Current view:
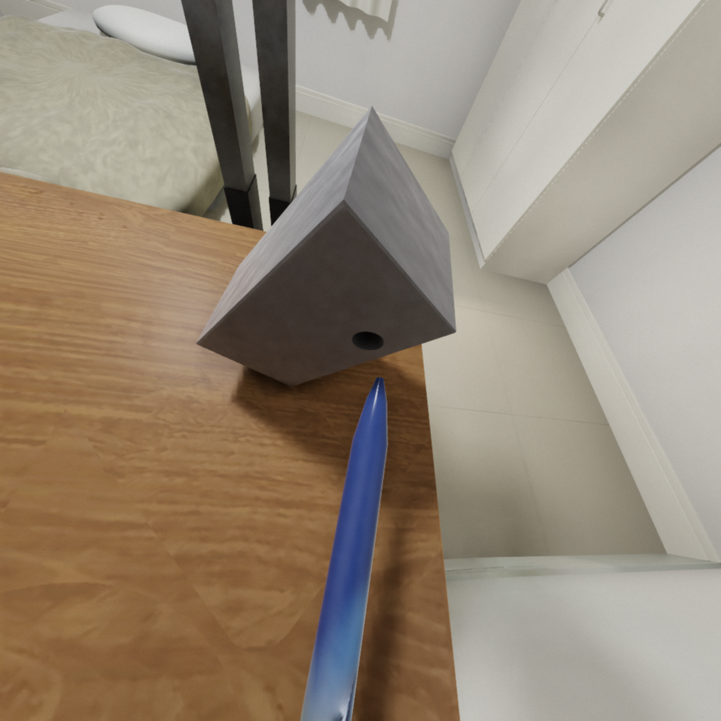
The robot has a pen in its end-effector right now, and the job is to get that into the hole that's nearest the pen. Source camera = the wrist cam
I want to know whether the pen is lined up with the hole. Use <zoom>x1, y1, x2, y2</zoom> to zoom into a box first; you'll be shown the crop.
<zoom>270, 300, 500, 530</zoom>
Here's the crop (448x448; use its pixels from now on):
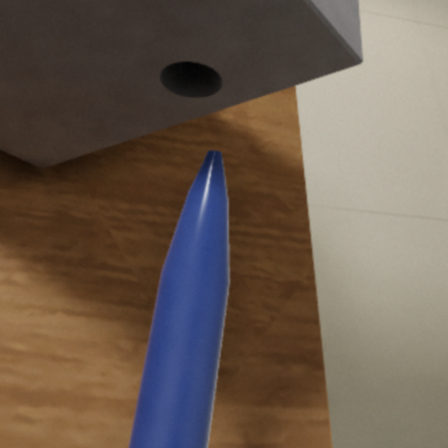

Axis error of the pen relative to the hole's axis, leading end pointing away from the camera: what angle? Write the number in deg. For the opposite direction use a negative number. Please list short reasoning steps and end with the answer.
If it were straight, the pen would be seen about 64° from end-on
It's seen about 77° from end-on
Its tail end leans 77 - 64 = 13° further from the camera, so its leading end points nearer to the camera
Answer: -13

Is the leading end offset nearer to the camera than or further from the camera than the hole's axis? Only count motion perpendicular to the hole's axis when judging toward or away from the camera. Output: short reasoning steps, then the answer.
Leading end at (215, 152), hole at (191, 80)
Gap along the axis ≈ 16.0 mm
Pushed straight in, it lands at (222, 76)
Its miss has a component of 7.7 px nearer to the camera
Scale that way ≈ 2.92 px/mm
Offset = 7.7 / 2.92 = 2.6 mm
Answer: Nearer

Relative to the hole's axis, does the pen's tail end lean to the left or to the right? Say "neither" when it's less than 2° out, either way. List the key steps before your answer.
Leading end at (215, 152)
30 mm back along its center line: (185, 336)
If it were straight, that would be at (196, 339)
The difference has a component of 9.5 px to the left
At about 6.68 px/mm, that's 9.5 / 6.68 = 1.4 mm
Its tail end leans asin(1.4 / 30) = 3° that way, so its leading end points to the right
Answer: Left

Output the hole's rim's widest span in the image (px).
63 px

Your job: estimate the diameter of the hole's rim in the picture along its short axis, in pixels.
35 px

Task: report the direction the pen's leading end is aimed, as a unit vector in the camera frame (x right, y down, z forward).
[0.18, -0.94, 0.28]

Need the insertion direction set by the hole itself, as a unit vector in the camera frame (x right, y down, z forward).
[0.13, -0.86, 0.49]
